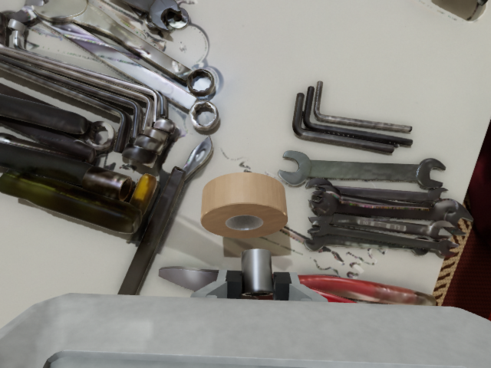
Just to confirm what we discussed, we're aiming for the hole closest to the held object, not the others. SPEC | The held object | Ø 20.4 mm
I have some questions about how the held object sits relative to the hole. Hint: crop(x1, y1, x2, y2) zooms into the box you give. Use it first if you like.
crop(200, 200, 320, 320)
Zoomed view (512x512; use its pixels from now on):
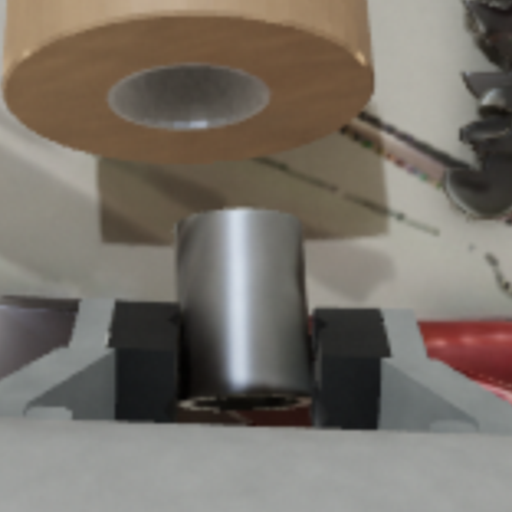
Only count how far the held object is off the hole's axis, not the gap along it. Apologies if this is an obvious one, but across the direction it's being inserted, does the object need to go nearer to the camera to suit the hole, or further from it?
nearer
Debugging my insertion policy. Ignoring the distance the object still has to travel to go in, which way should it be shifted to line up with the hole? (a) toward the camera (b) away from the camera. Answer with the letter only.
a
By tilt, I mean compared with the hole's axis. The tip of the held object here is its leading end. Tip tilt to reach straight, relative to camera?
5° away from the camera.
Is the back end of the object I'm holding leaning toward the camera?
No.
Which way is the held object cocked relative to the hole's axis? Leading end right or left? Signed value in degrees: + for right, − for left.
-1
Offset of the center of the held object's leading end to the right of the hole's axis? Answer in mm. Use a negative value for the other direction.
7
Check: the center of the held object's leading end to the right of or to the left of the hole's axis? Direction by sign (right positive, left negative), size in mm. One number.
7
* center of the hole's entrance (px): [188, 98]
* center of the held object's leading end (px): [237, 223]
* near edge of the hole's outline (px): [186, 66]
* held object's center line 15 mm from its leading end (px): [242, 322]
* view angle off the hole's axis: 67°
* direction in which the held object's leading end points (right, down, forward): [-0.03, -0.90, 0.43]
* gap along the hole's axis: 17 mm
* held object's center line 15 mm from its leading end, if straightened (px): [241, 320]
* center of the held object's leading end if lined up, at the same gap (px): [190, 203]
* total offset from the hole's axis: 12 mm
